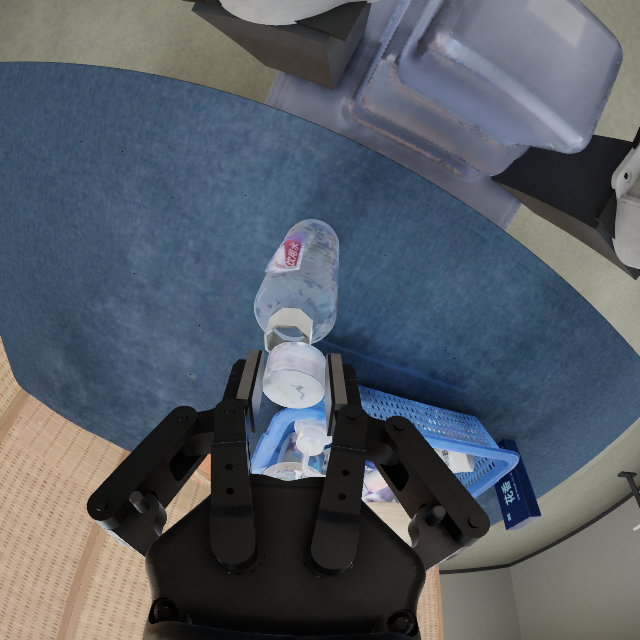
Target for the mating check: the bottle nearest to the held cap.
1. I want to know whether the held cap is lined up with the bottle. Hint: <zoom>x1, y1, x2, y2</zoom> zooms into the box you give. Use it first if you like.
<zoom>220, 280, 360, 420</zoom>
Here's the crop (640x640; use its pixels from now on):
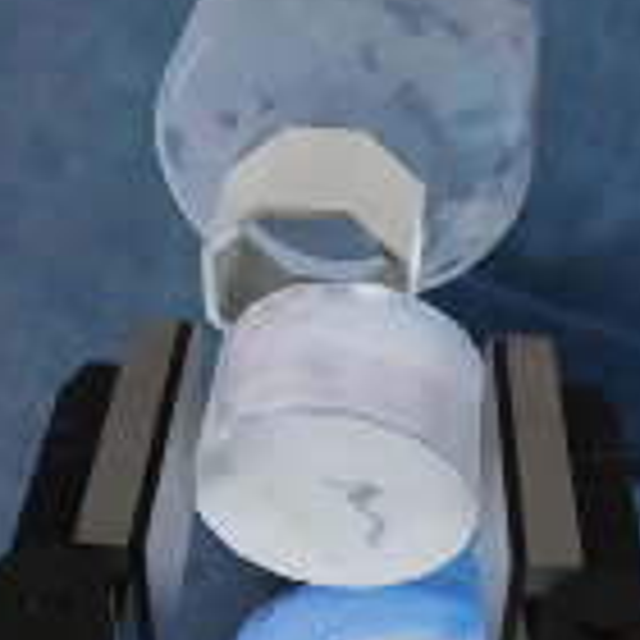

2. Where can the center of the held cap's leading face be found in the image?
(354, 372)

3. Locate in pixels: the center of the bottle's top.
(303, 293)

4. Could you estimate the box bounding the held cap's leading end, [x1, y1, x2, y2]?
[223, 275, 488, 457]

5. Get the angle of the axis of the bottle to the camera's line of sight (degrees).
39

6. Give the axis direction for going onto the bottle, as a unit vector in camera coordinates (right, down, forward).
[0.06, -0.55, 0.83]

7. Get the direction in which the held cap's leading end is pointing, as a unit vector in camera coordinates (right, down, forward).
[0.07, -0.64, 0.77]

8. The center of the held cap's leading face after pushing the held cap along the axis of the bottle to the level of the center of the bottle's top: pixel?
(358, 346)

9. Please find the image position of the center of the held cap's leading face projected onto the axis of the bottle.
(297, 318)

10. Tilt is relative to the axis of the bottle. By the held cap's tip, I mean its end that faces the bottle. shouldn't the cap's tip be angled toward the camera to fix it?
no

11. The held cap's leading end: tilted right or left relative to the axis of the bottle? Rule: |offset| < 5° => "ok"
ok

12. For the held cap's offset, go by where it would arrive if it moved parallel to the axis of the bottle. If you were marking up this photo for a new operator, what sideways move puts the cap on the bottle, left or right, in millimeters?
Left, 8.0 mm

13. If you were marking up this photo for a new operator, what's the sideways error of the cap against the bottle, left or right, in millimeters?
Right, 8.0 mm

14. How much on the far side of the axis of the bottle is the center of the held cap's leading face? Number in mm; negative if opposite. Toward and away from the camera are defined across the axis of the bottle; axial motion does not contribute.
6.6

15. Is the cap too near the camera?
No
